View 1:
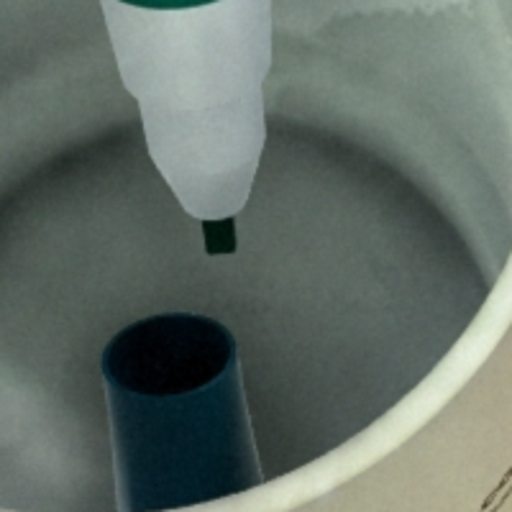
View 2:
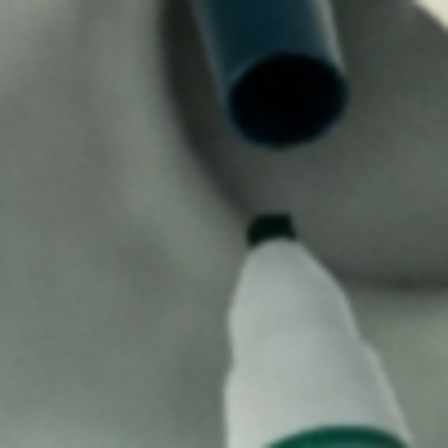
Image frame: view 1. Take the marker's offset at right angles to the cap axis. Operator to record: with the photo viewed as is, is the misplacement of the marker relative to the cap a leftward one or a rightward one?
Rightward
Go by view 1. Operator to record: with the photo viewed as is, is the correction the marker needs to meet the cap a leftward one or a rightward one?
Leftward
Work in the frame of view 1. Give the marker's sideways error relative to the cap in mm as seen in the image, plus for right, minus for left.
+7.2 mm
